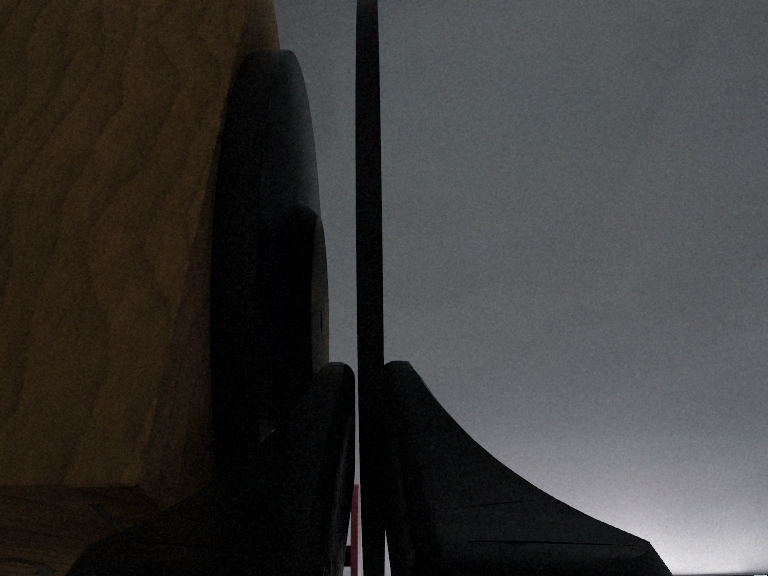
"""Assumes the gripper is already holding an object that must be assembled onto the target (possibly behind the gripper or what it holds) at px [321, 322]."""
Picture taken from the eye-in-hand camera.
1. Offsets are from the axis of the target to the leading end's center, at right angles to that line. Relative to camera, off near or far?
Near
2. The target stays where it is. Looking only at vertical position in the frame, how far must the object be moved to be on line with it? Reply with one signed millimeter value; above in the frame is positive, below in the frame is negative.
-8.4 mm
